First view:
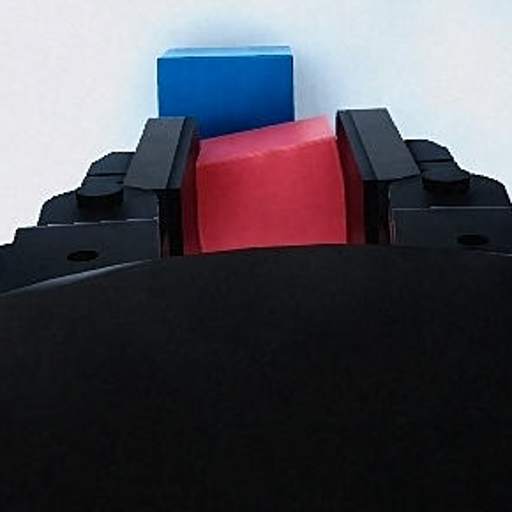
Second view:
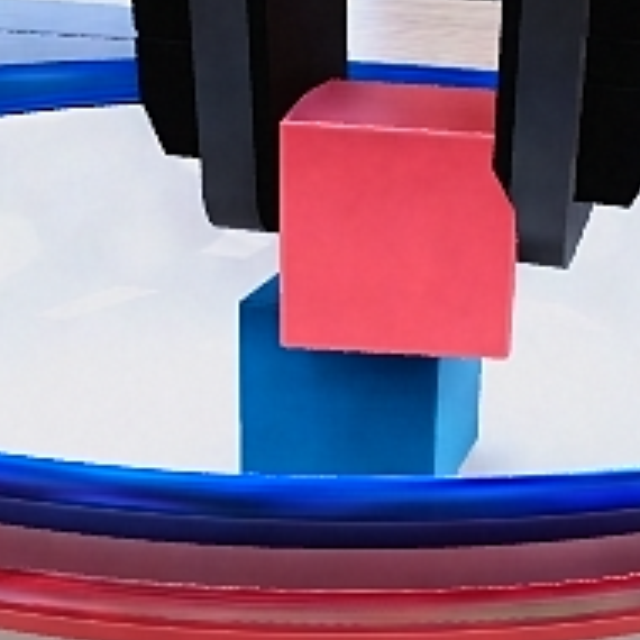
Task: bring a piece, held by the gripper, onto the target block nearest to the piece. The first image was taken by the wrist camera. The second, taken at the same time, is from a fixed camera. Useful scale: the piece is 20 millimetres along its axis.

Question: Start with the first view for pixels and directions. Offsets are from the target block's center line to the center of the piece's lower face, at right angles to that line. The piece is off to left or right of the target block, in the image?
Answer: Right
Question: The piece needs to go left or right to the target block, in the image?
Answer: Left
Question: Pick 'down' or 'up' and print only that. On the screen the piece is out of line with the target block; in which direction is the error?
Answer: down
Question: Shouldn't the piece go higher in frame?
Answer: Yes
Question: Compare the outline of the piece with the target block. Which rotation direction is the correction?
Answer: Clockwise
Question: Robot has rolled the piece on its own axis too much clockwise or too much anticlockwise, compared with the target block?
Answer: anticlockwise
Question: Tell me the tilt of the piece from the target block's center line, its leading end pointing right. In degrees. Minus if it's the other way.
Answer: 0
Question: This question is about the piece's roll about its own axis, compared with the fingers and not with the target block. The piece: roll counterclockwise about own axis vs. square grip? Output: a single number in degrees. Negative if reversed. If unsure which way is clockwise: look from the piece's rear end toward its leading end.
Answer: 9
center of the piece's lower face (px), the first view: [273, 192]
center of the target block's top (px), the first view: [226, 124]
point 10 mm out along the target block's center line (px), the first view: [223, 134]
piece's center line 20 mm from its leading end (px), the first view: [274, 224]
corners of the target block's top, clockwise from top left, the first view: [155, 57], [293, 53], [296, 192], [159, 195]
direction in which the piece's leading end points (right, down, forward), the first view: [0.01, -0.06, 1.00]
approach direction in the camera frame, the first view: [0.01, -0.04, 1.00]
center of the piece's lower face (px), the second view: [406, 317]
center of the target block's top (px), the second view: [369, 282]
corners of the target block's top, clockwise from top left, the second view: [235, 300], [308, 245], [488, 266], [440, 325]
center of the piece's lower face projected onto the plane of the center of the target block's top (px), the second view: [406, 321]
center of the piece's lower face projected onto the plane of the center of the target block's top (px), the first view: [273, 192]
